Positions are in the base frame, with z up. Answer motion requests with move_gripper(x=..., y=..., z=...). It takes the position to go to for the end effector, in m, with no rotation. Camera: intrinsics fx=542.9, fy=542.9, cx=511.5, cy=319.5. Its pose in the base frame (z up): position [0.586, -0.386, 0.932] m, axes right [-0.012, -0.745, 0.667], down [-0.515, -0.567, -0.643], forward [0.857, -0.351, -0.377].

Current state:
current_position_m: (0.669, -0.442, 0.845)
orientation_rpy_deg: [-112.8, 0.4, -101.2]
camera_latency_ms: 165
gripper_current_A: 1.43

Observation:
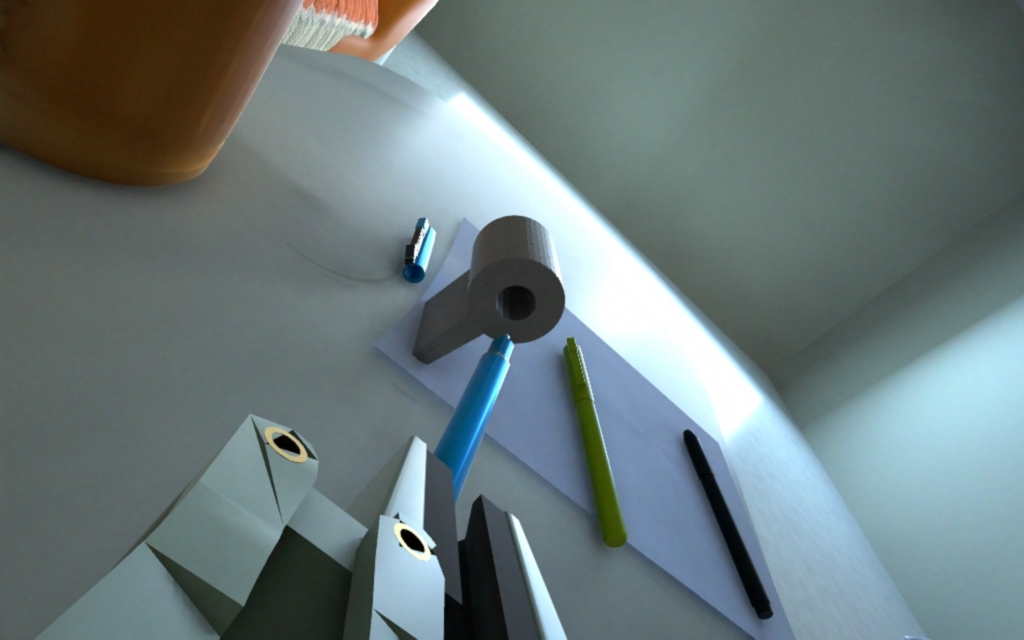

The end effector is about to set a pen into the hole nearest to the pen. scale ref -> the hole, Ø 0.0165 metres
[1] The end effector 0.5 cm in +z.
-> move_gripper(x=0.669, y=-0.442, z=0.850)
